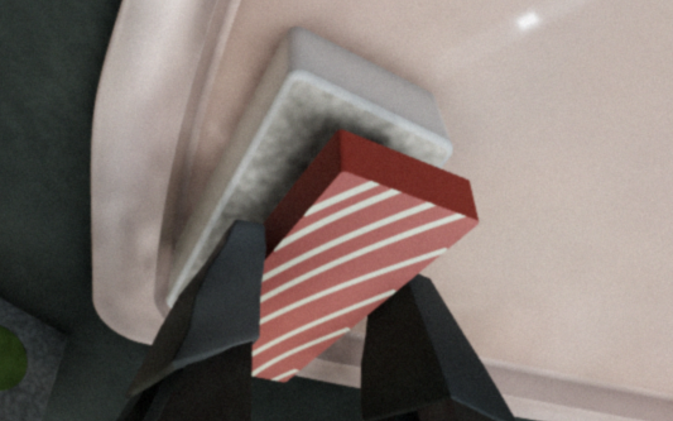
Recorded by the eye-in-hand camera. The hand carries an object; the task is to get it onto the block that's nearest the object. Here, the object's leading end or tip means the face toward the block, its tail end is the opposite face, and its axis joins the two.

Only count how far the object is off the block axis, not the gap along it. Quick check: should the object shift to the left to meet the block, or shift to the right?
It should shift to the left.
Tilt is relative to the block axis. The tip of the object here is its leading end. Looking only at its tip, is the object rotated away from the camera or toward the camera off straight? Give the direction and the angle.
Toward the camera, 13°
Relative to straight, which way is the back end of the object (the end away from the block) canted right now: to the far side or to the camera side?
Far side
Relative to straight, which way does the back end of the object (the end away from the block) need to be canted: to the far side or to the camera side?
Camera side
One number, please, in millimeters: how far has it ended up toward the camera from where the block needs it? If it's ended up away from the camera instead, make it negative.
+3.0 mm
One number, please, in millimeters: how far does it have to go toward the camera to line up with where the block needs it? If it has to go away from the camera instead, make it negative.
-3.0 mm
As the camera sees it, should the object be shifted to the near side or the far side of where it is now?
the far side
